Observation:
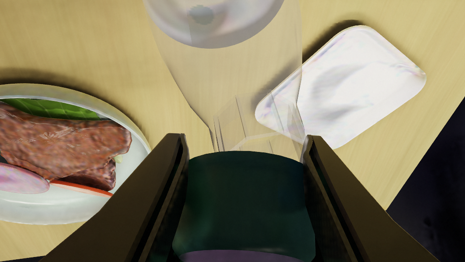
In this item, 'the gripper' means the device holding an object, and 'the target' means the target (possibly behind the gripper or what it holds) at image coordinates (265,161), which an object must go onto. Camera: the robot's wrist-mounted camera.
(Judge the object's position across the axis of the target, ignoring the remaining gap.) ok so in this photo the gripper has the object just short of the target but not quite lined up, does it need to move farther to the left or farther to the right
farther to the right
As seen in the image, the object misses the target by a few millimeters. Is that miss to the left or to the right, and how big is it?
To the left, 5.7 mm
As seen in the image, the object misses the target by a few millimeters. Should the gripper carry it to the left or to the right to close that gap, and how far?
To the right, 5.7 mm
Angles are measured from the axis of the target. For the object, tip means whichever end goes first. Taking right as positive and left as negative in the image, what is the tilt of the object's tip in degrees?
15.2°
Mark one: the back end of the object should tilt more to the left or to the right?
right
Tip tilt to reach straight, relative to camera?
10.3° away from the camera.
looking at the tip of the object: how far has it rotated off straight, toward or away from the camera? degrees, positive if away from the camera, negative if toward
-10.3°
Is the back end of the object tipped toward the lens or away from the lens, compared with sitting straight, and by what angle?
Away from the lens, 10.3°
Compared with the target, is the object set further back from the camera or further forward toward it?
Further forward
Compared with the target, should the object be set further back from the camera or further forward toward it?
Further back
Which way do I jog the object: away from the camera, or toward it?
away
